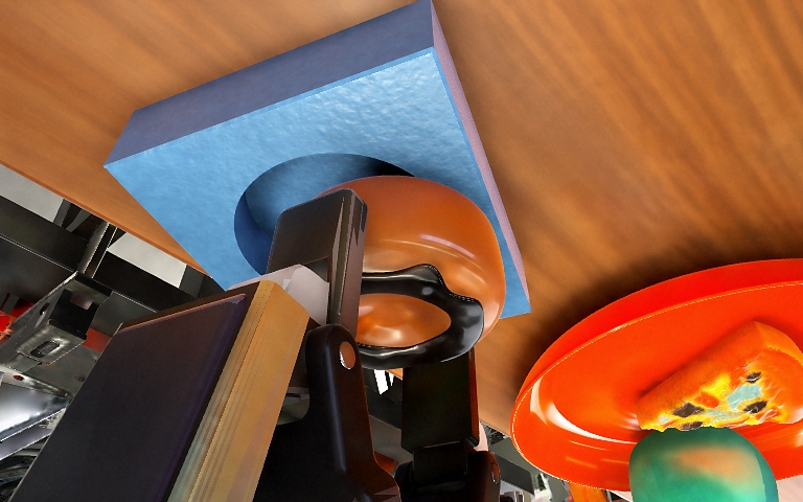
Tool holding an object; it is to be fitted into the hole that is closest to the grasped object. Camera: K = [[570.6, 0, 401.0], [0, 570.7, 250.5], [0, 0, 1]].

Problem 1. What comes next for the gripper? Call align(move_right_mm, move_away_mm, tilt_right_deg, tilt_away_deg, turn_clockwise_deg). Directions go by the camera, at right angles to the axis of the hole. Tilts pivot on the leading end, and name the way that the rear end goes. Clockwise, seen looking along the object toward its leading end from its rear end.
align(-13.5, -0.3, -2, -3, 0)
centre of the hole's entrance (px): (343, 240)
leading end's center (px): (390, 247)
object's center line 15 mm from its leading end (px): (391, 290)
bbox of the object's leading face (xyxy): [287, 171, 492, 305]
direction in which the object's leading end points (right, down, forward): [-0.02, -0.77, 0.64]
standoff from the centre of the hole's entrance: 2 mm
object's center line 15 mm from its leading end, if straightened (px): (389, 288)
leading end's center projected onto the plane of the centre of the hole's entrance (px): (390, 243)
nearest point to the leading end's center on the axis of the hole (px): (343, 244)
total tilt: 3.5°
